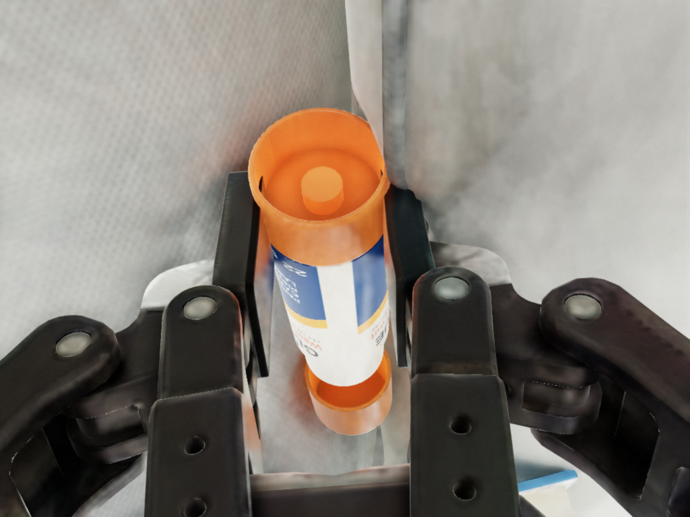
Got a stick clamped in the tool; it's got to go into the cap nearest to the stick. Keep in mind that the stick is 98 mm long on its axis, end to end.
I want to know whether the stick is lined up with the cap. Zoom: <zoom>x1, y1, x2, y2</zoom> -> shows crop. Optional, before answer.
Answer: <zoom>150, 80, 490, 420</zoom>
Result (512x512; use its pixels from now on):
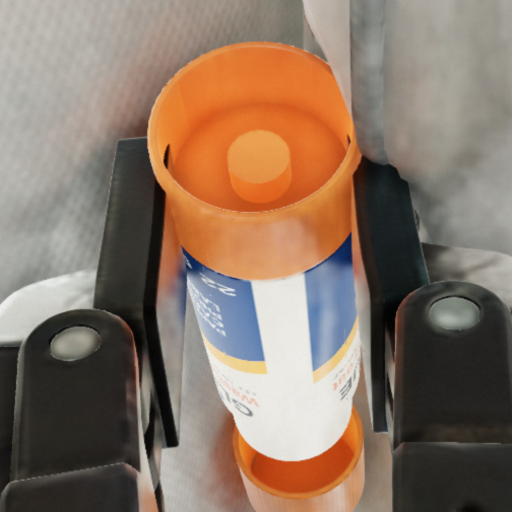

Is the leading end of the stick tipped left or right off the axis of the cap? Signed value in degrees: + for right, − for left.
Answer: -1

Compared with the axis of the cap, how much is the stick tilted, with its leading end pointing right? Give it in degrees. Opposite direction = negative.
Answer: -1

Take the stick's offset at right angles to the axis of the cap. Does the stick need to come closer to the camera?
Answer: Yes.

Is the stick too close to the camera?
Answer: No.

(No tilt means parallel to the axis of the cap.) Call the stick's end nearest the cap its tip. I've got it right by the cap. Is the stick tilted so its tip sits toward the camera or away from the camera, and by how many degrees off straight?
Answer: Tip away from the camera, 4°

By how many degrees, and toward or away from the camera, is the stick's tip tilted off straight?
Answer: 4 degrees, away from the camera.
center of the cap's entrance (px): [297, 436]
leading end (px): [292, 403]
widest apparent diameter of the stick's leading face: 119 px
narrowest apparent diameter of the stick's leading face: 112 px
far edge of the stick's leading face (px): [283, 349]
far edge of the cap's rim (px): [289, 382]
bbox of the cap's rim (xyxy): [238, 382, 357, 493]
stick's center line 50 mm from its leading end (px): [277, 294]
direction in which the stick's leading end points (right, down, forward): [0.05, 0.45, 0.89]
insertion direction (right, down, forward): [0.07, 0.51, 0.86]
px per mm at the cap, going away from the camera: 4.5
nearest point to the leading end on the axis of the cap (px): [293, 410]
